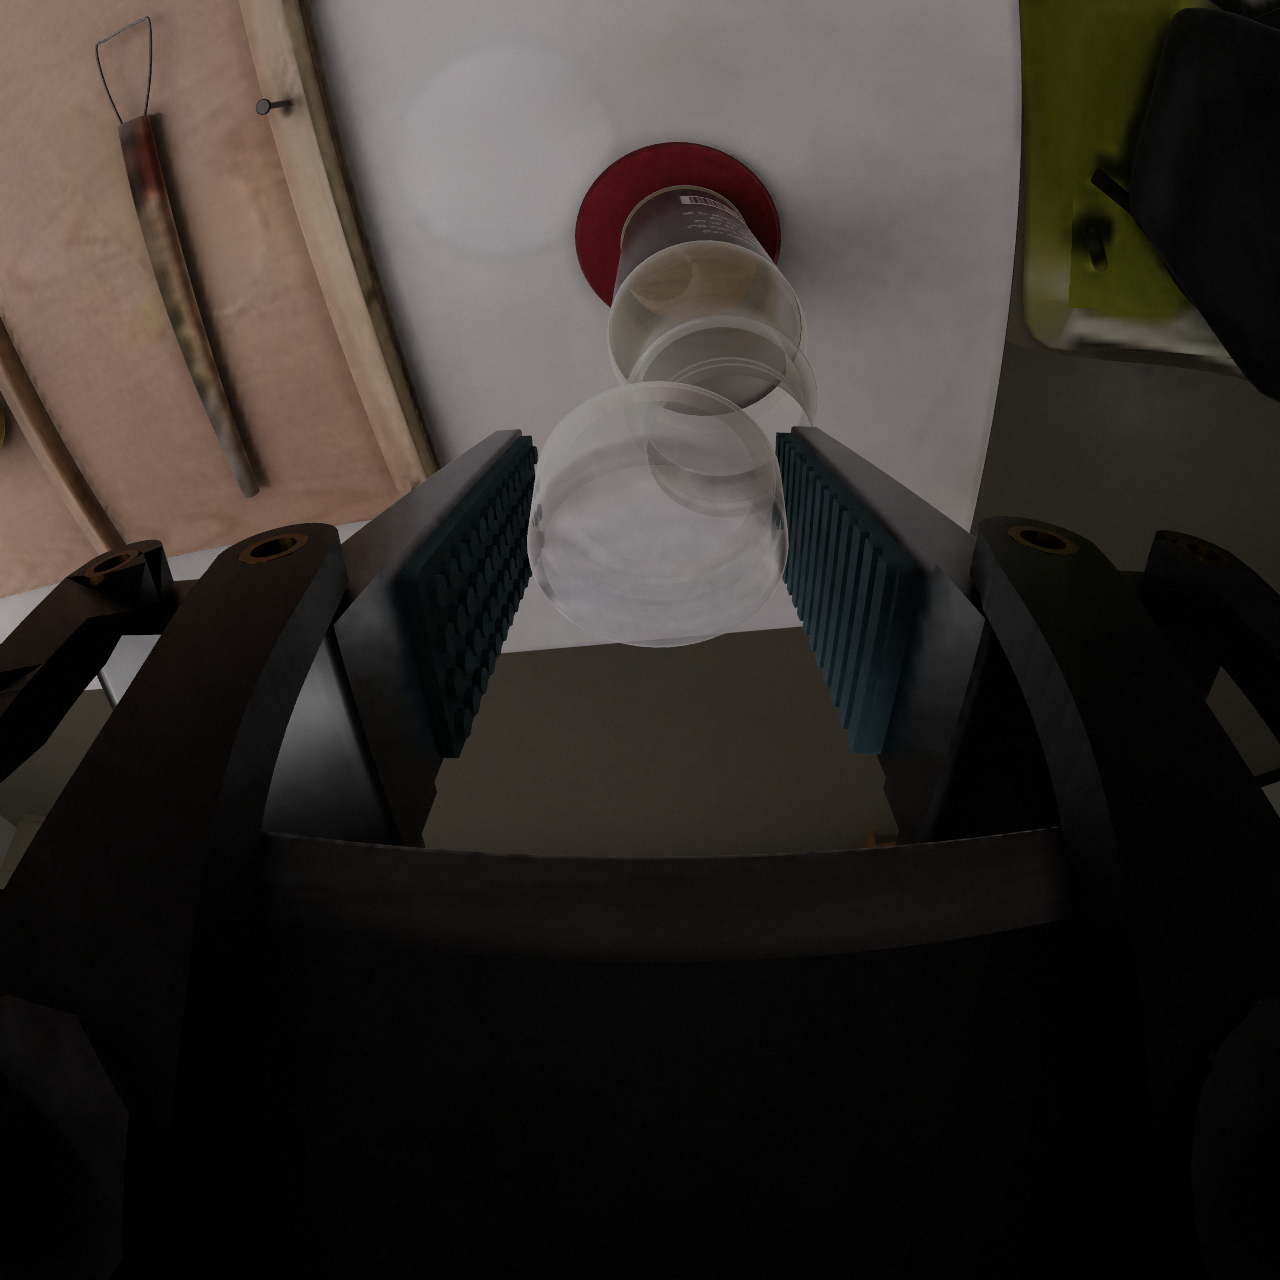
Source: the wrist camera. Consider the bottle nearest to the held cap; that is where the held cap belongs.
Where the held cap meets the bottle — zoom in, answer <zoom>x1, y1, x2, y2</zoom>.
<zoom>330, 250, 840, 760</zoom>
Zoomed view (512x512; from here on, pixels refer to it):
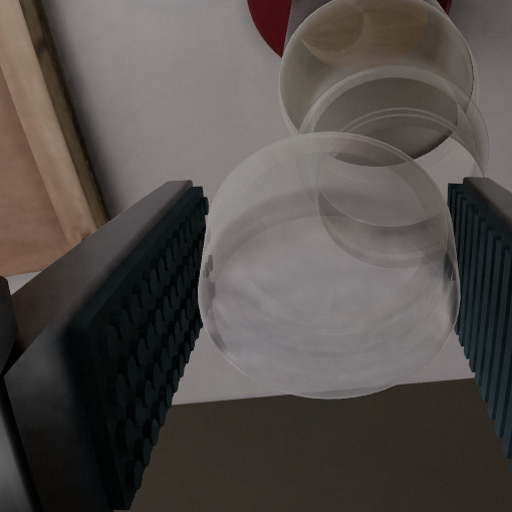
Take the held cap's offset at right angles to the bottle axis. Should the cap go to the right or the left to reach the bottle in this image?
The right
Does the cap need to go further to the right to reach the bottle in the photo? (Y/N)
Y
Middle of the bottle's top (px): (401,193)
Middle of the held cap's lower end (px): (329,239)
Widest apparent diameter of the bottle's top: 172 px
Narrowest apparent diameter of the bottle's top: 145 px
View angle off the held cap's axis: 34.0 degrees
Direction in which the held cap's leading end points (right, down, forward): [0.03, -0.74, 0.67]
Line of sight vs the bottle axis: 30.7 degrees
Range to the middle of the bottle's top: 12.7 cm
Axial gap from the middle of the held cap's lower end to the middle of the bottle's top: 0.0162 m
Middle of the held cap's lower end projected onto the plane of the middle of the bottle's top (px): (328,192)
